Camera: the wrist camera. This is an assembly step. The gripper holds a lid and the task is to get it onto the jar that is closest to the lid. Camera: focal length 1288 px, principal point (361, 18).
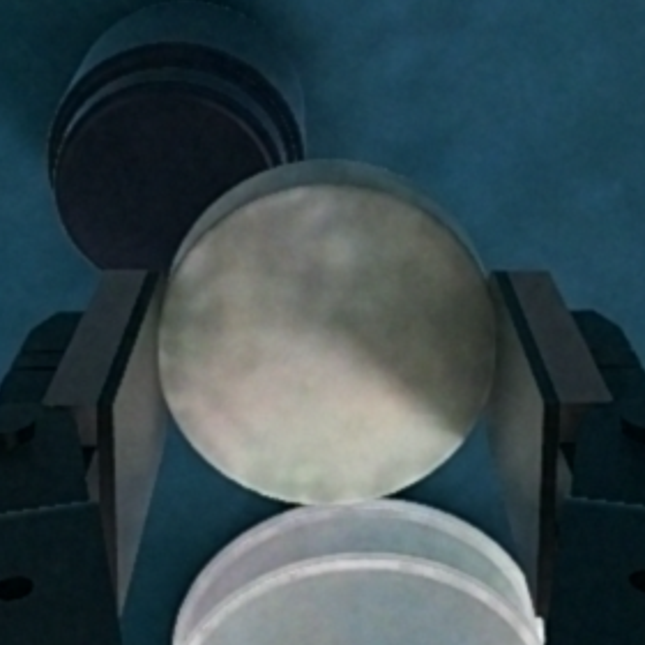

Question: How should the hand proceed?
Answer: Tilt the lid's rear end 7.2° away from the viewer, pivoting on its leading end. Shift the lid 23.0 mm to the left and 3.0 mm away from the viewer. Then guide it straight on.
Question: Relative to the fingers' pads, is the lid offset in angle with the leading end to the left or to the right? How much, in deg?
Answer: 0.3° right
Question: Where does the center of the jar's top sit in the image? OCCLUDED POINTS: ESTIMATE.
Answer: (168, 194)
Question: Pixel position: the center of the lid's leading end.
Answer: (327, 313)
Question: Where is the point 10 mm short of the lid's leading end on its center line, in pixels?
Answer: (327, 348)
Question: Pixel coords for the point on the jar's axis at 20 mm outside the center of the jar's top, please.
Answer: (152, 259)
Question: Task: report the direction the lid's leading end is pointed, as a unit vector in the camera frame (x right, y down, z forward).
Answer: [-0.03, -0.18, 0.98]
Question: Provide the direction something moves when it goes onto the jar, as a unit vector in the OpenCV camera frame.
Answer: [-0.04, -0.31, 0.95]
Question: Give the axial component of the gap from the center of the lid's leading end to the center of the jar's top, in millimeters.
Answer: 34.6
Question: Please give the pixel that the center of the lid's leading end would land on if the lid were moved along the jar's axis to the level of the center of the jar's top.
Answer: (325, 192)
